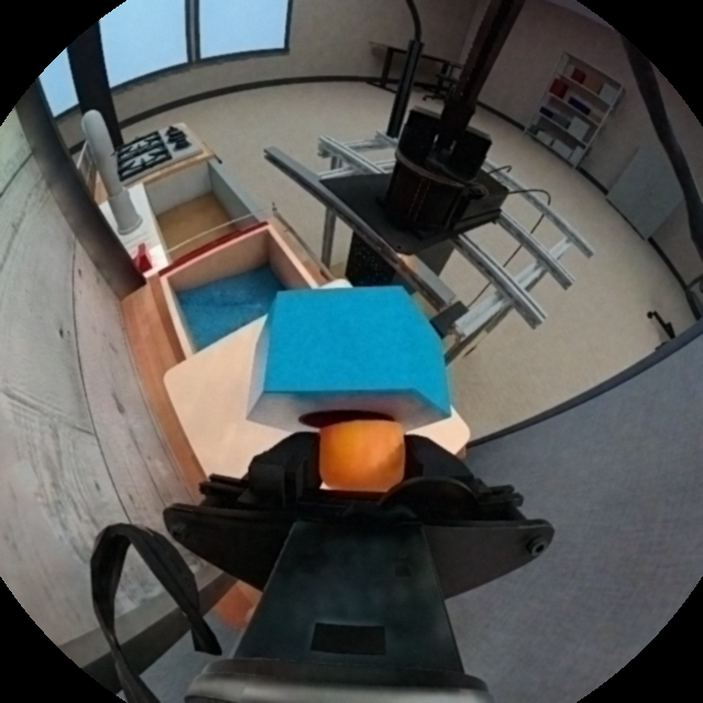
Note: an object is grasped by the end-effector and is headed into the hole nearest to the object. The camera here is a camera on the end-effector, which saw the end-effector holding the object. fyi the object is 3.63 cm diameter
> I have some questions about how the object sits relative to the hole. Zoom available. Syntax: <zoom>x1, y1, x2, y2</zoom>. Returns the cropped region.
<zoom>260, 370, 460, 570</zoom>
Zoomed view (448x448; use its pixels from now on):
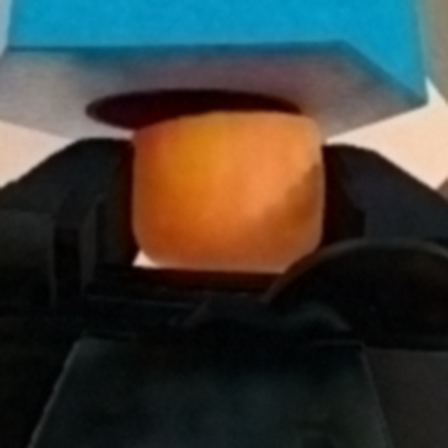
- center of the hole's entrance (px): (192, 116)
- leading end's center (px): (223, 125)
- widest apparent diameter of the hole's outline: 196 px
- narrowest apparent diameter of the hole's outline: 44 px
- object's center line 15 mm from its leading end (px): (228, 203)
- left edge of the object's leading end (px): (133, 130)
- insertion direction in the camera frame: [0.00, -0.89, 0.45]
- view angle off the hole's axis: 77°
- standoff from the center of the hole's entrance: 2 mm
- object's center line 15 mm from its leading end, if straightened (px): (224, 203)
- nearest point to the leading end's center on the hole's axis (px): (192, 124)
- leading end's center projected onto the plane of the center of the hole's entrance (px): (223, 118)

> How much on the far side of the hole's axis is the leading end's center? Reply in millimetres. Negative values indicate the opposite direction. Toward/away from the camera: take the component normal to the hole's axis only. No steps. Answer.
+2

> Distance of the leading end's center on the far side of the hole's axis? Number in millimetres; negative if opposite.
+2

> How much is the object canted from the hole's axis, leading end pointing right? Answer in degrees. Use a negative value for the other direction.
-3

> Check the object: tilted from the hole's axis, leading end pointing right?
no
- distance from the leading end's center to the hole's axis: 6 mm
